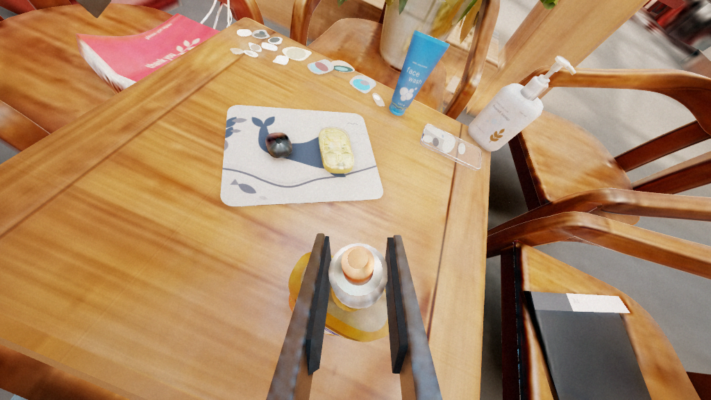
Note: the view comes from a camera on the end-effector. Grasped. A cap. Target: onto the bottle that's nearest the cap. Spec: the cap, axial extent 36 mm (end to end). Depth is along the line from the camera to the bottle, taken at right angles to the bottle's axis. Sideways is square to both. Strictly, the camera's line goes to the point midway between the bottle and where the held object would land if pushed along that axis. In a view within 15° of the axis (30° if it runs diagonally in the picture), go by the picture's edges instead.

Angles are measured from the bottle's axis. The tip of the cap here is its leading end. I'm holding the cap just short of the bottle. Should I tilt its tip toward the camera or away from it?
Toward the camera.

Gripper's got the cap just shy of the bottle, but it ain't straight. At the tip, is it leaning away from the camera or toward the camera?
Away

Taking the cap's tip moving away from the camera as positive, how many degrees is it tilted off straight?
11°

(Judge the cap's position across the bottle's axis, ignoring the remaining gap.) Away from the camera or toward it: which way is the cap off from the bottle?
away

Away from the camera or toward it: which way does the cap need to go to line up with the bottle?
toward

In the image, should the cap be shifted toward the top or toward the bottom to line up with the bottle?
Toward the bottom

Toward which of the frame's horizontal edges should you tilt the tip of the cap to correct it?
Toward the top edge

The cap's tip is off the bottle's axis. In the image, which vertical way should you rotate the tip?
Up

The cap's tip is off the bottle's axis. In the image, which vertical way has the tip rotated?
Down
